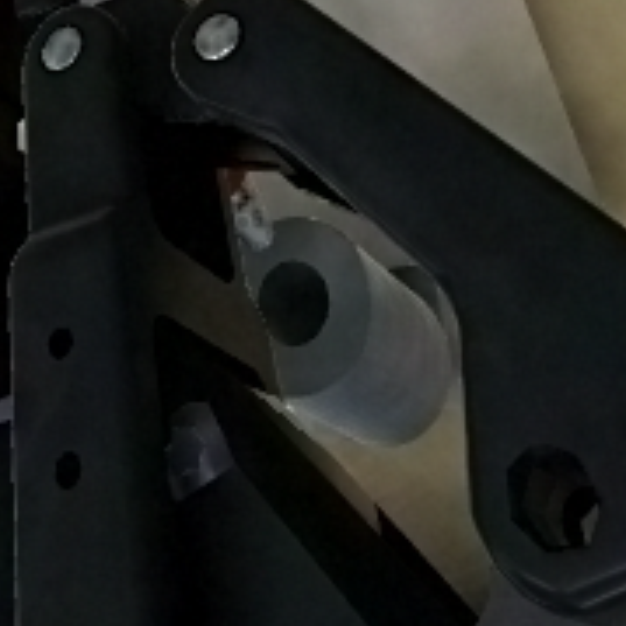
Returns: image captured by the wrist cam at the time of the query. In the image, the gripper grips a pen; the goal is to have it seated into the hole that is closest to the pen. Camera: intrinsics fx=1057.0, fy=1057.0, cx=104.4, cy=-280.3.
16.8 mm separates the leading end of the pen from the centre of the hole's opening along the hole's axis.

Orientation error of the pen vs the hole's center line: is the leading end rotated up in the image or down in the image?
down
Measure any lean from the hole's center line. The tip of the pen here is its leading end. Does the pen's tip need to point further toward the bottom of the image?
No
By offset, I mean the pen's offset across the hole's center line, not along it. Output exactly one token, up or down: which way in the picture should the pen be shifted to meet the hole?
down
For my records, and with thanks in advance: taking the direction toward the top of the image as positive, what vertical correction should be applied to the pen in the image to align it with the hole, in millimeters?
-4.5 mm
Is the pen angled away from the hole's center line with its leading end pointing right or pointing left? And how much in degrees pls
right, 2 degrees
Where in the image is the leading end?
[263, 239]
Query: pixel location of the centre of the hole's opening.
[292, 302]
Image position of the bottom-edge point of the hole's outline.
[297, 346]
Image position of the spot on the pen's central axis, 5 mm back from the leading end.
[248, 219]
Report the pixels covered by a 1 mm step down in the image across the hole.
6.5
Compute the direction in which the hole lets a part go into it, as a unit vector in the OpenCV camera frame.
[0.52, 0.61, 0.60]
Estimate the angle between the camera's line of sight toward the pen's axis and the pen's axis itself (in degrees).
46 degrees
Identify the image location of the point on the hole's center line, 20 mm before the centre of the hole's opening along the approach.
[240, 267]
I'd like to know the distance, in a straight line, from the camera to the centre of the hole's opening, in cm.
20.8 cm
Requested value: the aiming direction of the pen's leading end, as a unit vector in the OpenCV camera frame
[0.51, 0.80, 0.31]
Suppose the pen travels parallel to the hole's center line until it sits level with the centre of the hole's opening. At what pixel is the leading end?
[305, 270]
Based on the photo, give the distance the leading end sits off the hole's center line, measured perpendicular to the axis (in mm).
5.5 mm
